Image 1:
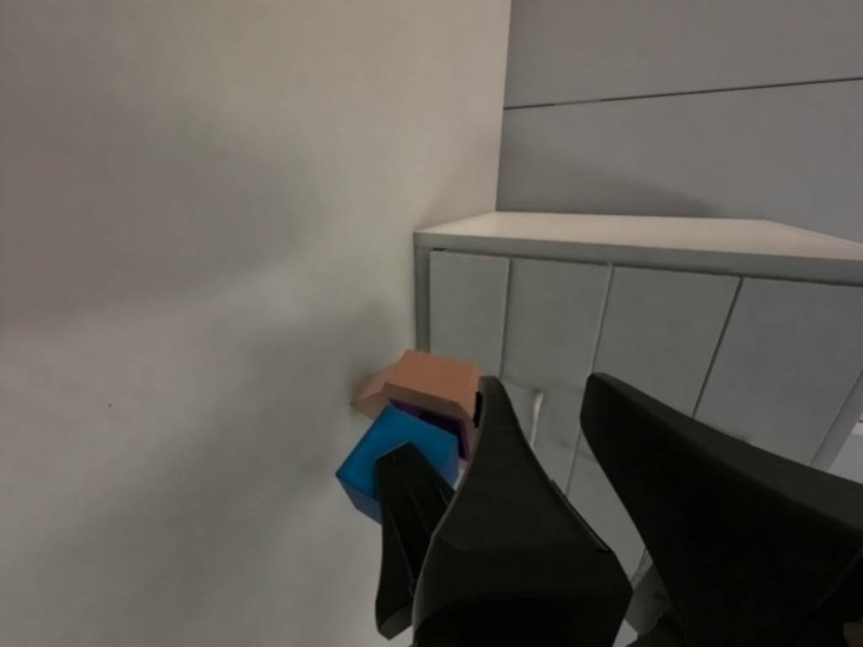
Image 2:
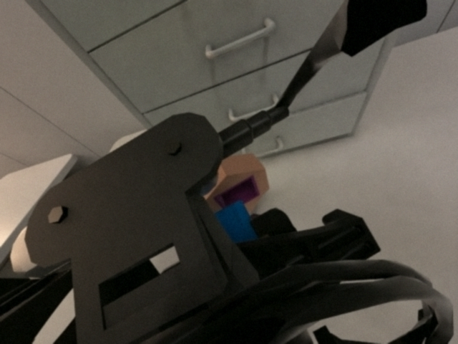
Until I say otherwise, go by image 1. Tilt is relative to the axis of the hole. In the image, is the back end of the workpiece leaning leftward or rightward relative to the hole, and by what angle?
Leftward, 4.9°

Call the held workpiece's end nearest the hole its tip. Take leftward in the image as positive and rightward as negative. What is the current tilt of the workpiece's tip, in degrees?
-4.9°

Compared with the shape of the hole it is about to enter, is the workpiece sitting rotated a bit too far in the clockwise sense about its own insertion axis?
Yes

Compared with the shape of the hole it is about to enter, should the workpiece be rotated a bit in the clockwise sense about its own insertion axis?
No

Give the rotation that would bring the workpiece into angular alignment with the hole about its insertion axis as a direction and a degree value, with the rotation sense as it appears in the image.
anticlockwise 4.6 deg

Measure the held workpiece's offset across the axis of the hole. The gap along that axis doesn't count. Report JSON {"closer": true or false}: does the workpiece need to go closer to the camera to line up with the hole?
{"closer": false}

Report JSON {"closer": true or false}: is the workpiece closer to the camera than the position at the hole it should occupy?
{"closer": true}

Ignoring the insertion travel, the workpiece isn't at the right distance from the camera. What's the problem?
It's too close to the camera.
